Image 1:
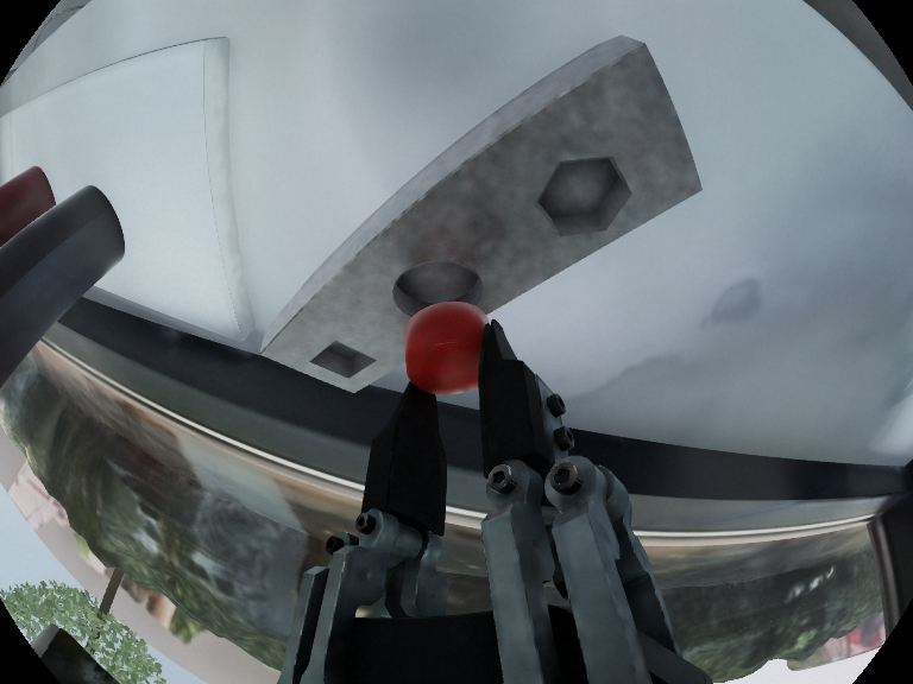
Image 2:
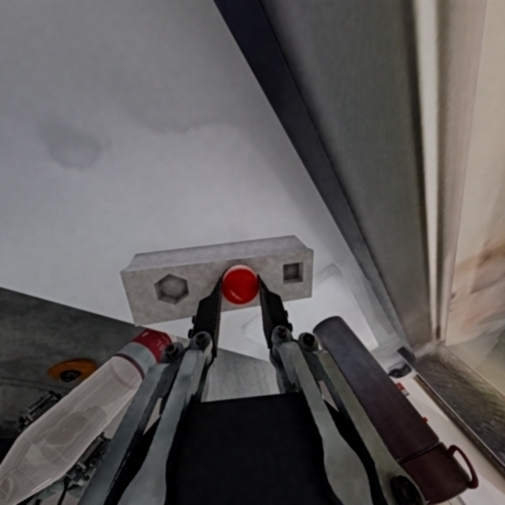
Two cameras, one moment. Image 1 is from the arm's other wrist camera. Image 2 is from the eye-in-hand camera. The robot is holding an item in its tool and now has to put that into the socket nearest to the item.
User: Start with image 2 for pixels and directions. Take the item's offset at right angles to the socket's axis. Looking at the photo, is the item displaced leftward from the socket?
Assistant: No
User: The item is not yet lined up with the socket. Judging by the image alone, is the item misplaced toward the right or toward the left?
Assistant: Toward the right
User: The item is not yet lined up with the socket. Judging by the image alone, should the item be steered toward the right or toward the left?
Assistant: Toward the left
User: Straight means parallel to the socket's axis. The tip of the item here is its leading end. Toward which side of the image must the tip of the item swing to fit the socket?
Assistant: Left
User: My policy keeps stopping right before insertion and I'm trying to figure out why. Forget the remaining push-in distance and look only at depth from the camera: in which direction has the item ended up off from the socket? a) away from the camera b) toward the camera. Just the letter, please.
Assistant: b
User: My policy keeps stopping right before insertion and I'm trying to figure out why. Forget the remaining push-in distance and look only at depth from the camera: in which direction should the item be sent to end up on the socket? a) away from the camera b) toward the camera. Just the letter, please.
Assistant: a
